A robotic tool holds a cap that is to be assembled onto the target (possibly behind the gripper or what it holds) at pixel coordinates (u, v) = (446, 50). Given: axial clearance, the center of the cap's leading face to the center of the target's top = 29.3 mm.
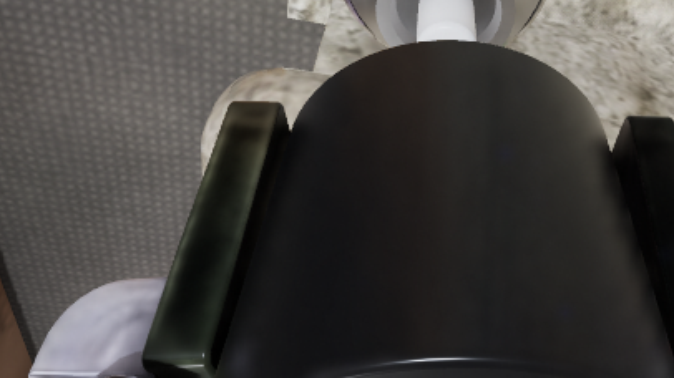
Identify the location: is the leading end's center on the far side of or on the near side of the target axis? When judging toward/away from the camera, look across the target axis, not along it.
Far side

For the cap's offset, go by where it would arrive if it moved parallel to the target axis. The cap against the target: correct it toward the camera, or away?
toward the camera
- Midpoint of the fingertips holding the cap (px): (452, 130)
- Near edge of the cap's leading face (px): (447, 38)
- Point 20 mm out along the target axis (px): (447, 116)
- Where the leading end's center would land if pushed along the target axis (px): (447, 66)
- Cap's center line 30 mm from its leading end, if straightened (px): (451, 346)
